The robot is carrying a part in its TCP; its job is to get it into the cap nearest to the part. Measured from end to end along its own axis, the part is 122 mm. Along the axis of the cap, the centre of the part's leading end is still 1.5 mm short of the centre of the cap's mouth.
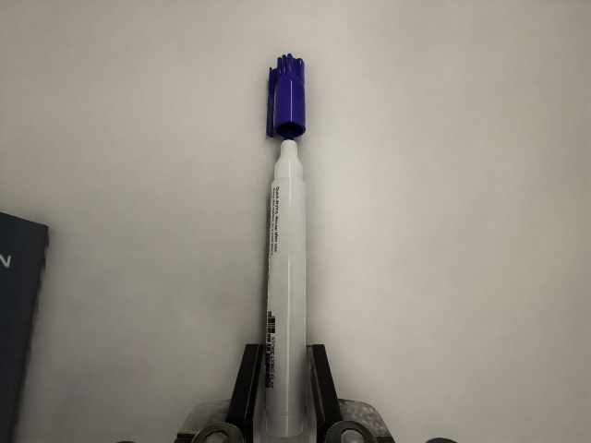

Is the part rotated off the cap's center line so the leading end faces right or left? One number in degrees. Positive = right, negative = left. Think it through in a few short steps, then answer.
Leading end at [289, 130]
50 mm back along its center line: [287, 230]
If it were straight, that would be at [288, 233]
The difference has a component of 0.6 px left
At about 2.32 px/mm, that's 0.6 / 2.32 = 0.3 mm
Its rear end leans asin(0.3 / 50) = 0° that way
Final answer: 0

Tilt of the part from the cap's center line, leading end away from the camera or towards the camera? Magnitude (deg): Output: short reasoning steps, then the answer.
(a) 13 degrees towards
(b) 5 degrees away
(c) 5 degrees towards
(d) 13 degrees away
Leading end at [289, 130]
50 mm back along its center line: [287, 230]
If it were straight, that would be at [288, 233]
The difference has a component of 2.1 px towards the camera
At about 0.46 px/mm, that's 2.1 / 0.46 = 4.6 mm
Its rear end leans asin(4.6 / 50) = 5° that way, so its leading end points away from the camera
Final answer: b

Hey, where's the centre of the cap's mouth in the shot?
[289, 130]

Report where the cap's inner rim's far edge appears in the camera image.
[289, 137]

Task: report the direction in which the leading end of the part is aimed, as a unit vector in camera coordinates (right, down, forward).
[0.01, -0.95, 0.32]

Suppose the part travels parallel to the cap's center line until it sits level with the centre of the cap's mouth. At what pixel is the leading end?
[289, 128]
